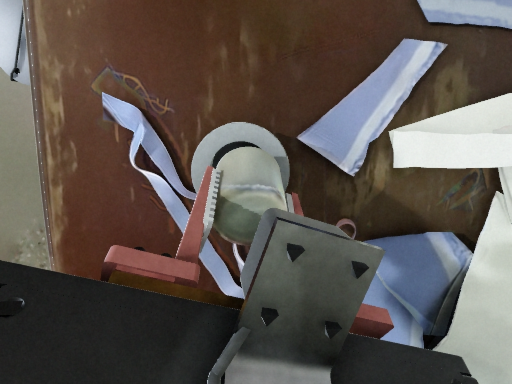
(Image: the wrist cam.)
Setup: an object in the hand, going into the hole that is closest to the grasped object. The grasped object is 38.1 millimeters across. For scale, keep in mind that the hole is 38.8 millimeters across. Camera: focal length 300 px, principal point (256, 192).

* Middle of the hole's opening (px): (240, 173)
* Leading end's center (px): (247, 174)
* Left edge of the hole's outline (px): (209, 173)
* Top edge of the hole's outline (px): (240, 141)
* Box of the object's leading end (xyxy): [215, 145, 279, 200]
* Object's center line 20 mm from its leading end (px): (248, 193)
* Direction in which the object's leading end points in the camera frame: [-0.03, -0.56, 0.83]
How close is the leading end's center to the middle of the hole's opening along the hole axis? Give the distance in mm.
Hard to tell from nearly end-on: roughly 3 to 23 mm. A side view would help.
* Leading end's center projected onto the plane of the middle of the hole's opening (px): (247, 172)
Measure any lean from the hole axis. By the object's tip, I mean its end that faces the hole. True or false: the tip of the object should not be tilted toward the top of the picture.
True
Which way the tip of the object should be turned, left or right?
It should be turned to the left.
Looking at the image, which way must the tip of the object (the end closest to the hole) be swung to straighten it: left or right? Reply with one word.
left
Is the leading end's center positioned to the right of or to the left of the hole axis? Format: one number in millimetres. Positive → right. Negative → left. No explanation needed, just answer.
+4.1
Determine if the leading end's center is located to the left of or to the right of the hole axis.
Right
